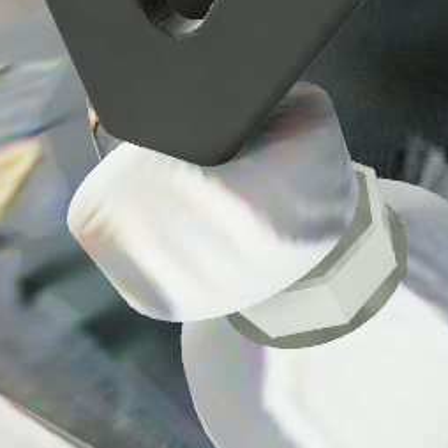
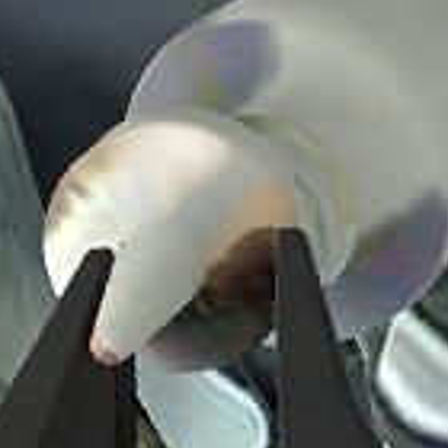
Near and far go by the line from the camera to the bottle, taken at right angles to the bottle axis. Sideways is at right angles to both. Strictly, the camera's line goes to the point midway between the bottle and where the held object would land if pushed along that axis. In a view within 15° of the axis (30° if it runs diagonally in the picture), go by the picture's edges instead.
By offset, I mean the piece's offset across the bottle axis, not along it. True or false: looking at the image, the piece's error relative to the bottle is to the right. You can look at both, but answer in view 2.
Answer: False

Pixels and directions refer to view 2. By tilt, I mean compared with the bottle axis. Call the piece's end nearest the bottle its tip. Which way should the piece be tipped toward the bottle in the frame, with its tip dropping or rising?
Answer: rising

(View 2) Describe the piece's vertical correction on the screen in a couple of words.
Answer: Move it down

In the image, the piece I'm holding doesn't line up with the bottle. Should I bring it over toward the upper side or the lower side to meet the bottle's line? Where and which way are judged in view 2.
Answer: lower

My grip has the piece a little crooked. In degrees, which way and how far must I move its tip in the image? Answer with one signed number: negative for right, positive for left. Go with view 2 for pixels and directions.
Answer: -7°
